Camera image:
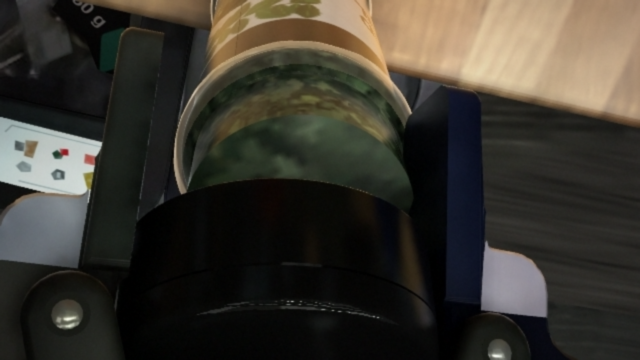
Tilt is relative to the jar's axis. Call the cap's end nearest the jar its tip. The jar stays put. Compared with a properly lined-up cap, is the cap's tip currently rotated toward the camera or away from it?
The tip is rotated 25° toward the camera.
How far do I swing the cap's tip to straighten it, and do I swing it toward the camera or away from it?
25°, away from the camera
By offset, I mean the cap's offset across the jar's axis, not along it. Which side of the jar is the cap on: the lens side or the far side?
the far side
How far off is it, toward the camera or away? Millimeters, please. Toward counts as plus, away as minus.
-0.6 mm
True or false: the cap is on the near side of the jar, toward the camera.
False
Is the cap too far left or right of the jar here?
left
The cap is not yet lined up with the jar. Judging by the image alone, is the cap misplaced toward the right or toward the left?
Toward the left
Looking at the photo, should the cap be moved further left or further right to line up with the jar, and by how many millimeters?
Further right, 4.1 mm
